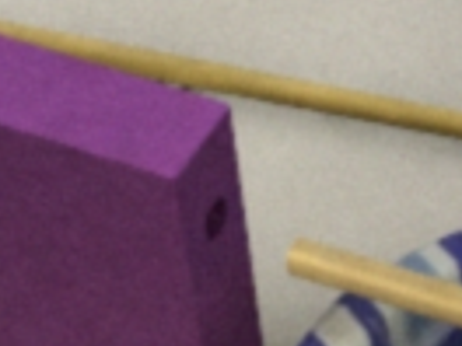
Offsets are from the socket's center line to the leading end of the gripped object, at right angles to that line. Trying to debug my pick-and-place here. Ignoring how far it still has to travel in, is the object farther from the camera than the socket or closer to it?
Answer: Closer
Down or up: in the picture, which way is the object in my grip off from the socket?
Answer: down
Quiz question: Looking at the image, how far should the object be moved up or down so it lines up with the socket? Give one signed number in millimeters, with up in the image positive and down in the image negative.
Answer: +1.5 mm
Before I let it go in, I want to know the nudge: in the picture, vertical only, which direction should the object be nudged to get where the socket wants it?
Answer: Up
